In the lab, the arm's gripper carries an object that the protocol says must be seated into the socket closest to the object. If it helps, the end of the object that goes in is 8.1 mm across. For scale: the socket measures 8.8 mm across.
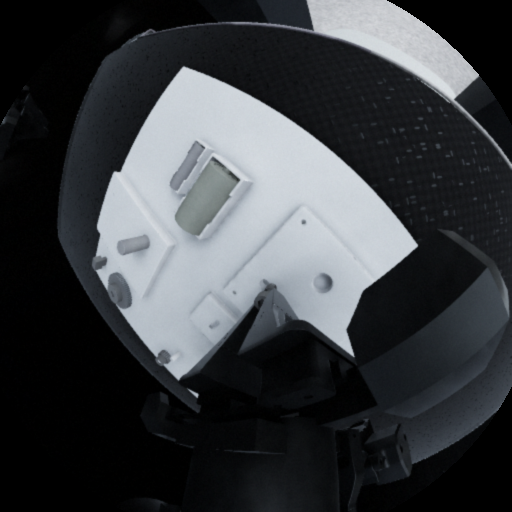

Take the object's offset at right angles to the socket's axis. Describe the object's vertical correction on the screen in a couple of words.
Move it down
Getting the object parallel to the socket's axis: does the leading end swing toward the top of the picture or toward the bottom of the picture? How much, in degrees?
1.7° down
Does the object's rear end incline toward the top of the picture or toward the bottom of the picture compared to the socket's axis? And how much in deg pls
1.7° down
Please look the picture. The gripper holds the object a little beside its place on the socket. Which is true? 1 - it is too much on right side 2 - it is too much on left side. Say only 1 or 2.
1
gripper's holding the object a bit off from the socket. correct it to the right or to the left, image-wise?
to the left
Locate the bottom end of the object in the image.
(271,287)
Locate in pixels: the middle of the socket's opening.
(264,284)
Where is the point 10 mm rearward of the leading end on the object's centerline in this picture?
(269,292)
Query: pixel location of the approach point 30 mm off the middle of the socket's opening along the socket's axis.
(251,298)
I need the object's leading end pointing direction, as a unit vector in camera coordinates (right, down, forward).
[0.29, -0.26, 0.92]
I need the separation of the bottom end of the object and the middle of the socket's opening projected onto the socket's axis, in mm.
9.5
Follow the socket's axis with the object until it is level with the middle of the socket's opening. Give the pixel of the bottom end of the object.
(275,283)
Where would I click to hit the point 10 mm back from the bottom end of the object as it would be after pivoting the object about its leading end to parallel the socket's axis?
(268,292)
